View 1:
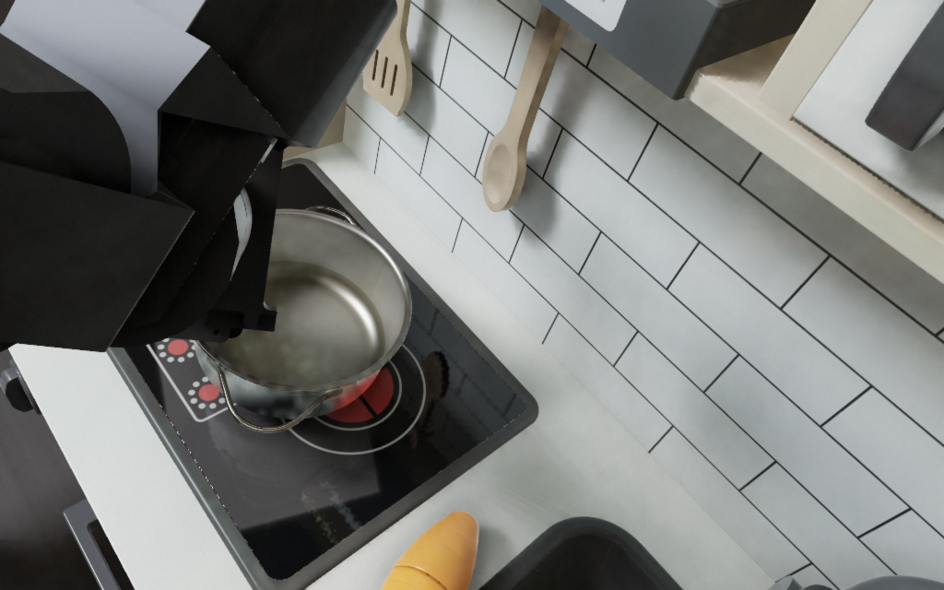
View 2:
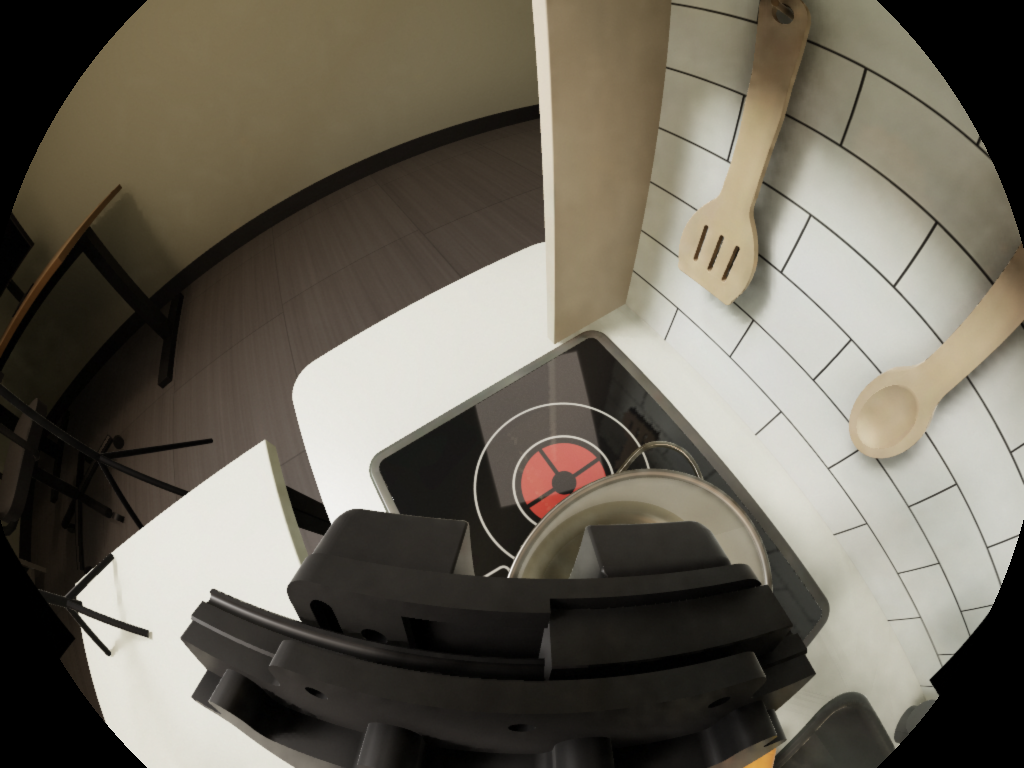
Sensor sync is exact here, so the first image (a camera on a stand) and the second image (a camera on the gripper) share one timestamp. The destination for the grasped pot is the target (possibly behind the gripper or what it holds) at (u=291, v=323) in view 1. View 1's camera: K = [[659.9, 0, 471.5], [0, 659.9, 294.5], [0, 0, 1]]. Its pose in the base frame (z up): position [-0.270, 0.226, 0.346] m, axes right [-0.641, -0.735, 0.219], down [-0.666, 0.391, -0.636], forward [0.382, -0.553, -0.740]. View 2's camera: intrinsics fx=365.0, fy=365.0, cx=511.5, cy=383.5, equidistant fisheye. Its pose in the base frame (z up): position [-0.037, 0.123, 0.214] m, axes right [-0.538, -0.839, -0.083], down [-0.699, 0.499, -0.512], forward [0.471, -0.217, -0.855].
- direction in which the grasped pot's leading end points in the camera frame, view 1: [-0.31, 0.59, 0.75]
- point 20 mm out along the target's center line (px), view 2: (619, 561)
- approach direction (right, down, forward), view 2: [0.08, 0.51, 0.85]
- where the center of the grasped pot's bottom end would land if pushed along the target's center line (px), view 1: (292, 352)
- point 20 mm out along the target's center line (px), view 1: (292, 304)
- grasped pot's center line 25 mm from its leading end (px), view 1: (296, 319)

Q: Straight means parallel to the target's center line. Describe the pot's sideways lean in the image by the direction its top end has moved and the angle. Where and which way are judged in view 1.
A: Right, 4.8°
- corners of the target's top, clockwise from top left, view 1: (54, 240), (302, 161), (530, 408), (275, 589)
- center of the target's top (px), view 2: (612, 563)
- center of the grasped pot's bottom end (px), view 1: (292, 343)
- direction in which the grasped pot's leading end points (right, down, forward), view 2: [0.00, 0.47, 0.88]
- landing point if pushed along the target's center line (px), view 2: (615, 600)
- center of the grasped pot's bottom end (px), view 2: (618, 601)
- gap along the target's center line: 9.8 mm

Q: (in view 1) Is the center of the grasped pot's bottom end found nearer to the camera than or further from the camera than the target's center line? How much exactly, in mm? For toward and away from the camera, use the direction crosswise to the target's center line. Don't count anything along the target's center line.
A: nearer, 21.7 mm

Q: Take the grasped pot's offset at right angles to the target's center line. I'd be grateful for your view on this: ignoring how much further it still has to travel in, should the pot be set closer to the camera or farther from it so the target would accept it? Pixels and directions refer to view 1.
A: farther

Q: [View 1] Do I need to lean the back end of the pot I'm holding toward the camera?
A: No.

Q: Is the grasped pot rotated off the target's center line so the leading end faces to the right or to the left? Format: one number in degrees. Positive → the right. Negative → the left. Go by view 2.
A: -4.8
